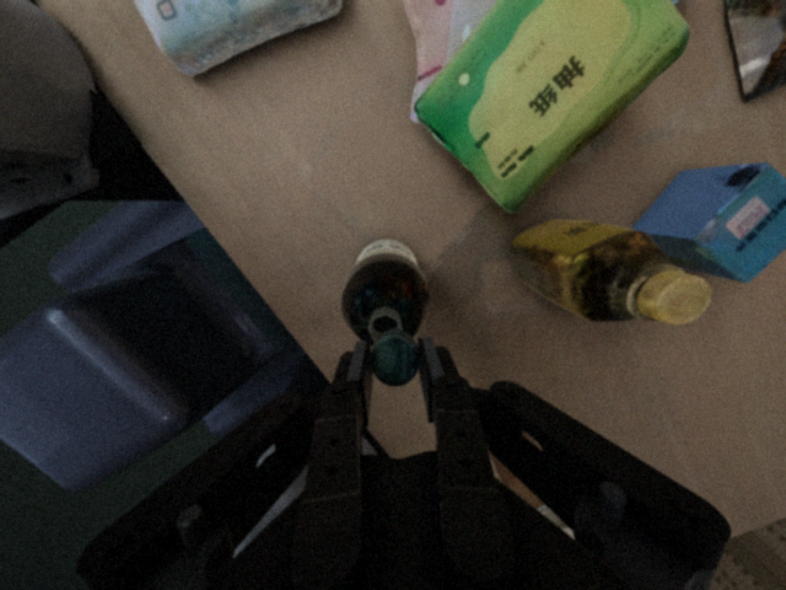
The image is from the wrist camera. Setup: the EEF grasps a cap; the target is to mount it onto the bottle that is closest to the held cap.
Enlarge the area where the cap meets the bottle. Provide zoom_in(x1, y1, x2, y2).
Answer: zoom_in(340, 270, 470, 400)
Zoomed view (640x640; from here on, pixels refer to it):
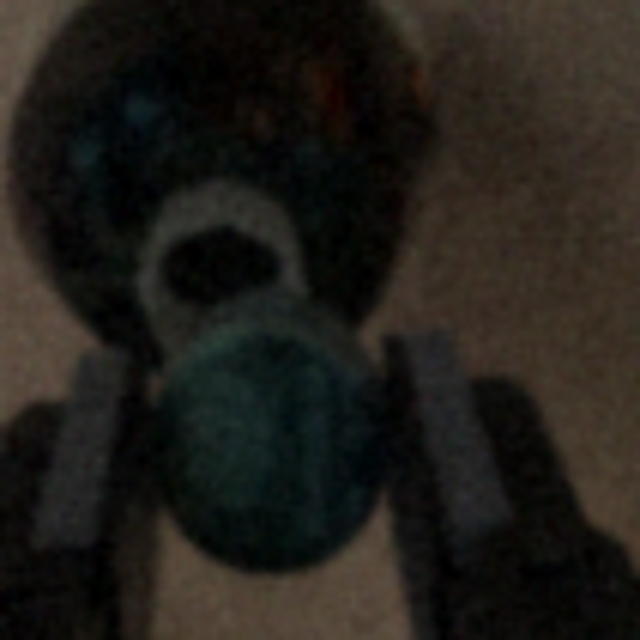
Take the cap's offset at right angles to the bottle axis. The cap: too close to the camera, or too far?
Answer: Too far
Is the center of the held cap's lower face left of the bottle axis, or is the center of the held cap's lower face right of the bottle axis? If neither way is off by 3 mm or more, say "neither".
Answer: right
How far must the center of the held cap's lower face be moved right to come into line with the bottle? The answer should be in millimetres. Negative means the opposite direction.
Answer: -5.2
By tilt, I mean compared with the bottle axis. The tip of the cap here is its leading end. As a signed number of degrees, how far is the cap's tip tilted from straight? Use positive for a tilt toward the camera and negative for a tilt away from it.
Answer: -12°
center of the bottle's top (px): (221, 292)
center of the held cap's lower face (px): (268, 406)
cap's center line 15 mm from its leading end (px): (267, 452)
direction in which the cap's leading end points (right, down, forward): [0.01, -0.10, 0.99]
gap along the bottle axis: 21.7 mm
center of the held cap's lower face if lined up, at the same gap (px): (218, 378)
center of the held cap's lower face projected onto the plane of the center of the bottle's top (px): (265, 317)
